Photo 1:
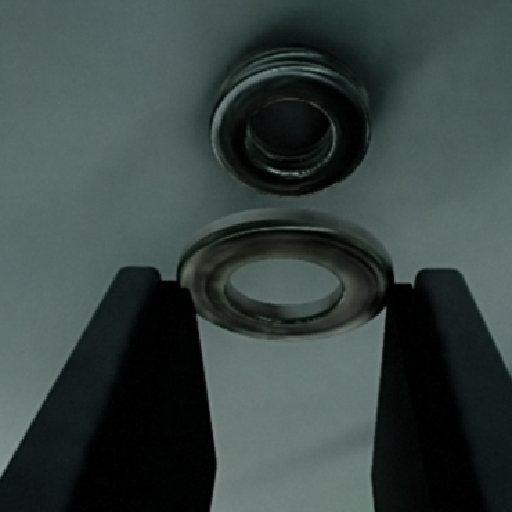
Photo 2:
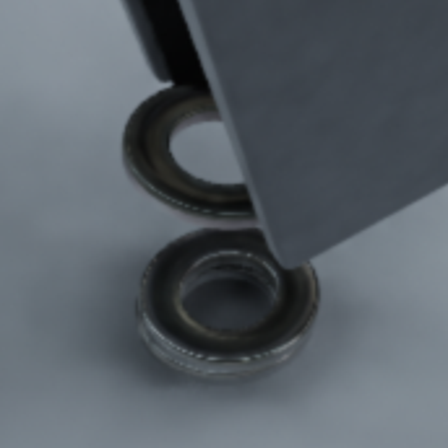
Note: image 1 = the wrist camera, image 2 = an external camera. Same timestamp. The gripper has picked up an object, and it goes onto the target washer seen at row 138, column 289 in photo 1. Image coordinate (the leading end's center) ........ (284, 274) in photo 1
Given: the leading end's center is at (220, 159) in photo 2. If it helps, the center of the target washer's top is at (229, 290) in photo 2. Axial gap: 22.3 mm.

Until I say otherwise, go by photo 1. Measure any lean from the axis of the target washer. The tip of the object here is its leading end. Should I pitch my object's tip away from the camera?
Yes.

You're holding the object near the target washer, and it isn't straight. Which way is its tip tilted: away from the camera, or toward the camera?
toward
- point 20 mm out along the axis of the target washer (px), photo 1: (290, 260)
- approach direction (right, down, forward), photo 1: [0.05, -0.71, 0.71]
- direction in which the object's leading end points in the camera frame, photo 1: [0.06, -0.79, 0.61]
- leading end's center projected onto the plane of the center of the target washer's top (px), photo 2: (226, 296)
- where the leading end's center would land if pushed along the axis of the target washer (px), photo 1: (285, 134)

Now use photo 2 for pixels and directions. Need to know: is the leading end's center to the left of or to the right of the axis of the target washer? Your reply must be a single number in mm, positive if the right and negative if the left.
0

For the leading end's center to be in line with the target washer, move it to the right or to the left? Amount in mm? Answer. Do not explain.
0 mm
